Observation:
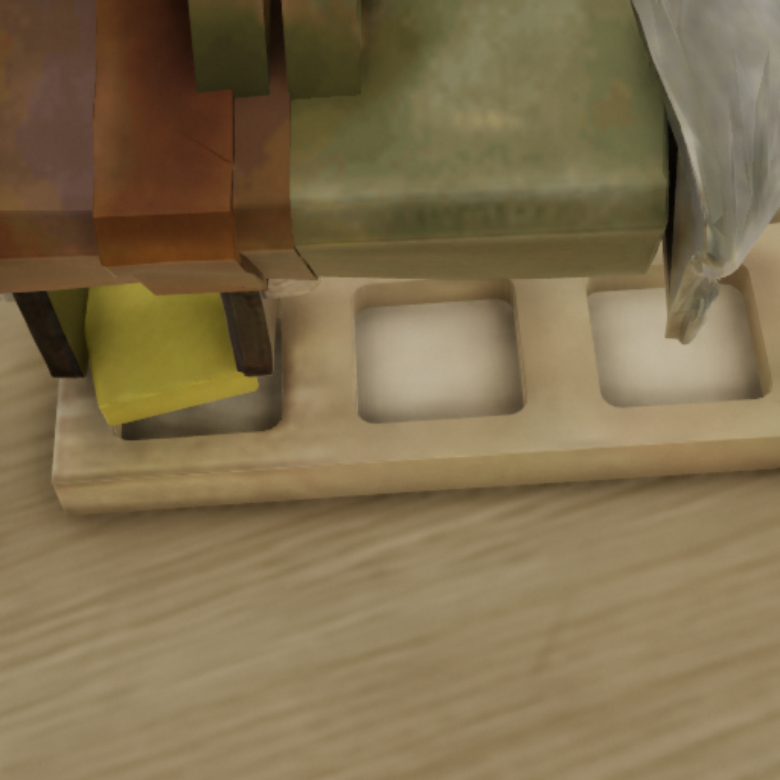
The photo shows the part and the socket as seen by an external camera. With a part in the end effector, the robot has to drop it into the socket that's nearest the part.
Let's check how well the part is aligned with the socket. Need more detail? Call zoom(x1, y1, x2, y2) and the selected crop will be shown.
zoom(40, 110, 470, 540)
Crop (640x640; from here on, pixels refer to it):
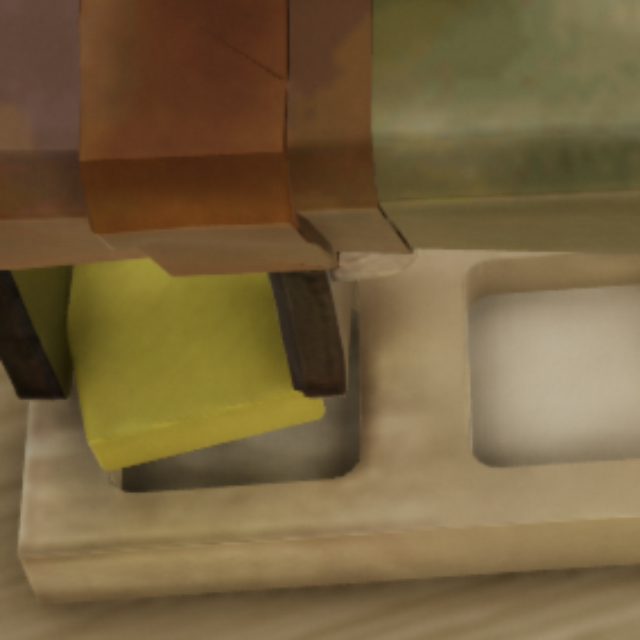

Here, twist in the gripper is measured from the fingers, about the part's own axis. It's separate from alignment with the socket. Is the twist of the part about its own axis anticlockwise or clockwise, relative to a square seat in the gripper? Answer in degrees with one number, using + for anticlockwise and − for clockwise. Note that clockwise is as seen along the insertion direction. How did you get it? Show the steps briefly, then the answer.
Across its lower end, its midline runs from [85, 381] to [305, 327]
Square in the fingers, that would run from [84, 357] to [307, 351]
So it's rolled about 14° anticlockwise
So: 14

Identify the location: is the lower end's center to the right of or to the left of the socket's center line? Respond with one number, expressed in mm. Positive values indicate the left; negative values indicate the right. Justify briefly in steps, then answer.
Lower end at [196, 354], socket at [235, 377]
Gap along the axis ≈ 5.6 mm
Pushed straight in, it lands at [202, 376]
Its miss has a component of 32.1 px to the left
Scale that way ≈ 7.06 px/mm
Offset = 32.1 / 7.06 = 4.5 mm
So: 4.5

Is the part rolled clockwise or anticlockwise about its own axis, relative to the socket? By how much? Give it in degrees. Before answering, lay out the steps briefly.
Across its lower end, its midline runs from [85, 381] to [305, 327]
Matched to the socket, that would run from [84, 362] to [308, 345]
So it's rolled about 11° anticlockwise
So: anticlockwise, 11°

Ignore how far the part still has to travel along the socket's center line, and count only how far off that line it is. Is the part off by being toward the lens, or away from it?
Away from the lens, 1.7 mm.

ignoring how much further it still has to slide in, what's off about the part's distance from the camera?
it's too far

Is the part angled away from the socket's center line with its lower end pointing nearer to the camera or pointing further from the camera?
further

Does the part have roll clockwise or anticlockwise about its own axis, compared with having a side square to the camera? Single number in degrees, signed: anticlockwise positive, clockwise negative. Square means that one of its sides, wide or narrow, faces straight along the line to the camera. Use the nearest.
-9

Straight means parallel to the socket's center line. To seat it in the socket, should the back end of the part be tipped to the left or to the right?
right

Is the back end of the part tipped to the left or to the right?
left
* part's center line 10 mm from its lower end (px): [183, 322]
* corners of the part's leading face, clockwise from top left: [68, 290], [284, 237], [327, 419], [103, 475]
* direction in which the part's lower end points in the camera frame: [0.05, 0.40, 0.91]
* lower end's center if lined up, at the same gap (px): [230, 355]
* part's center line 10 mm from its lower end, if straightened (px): [184, 313]
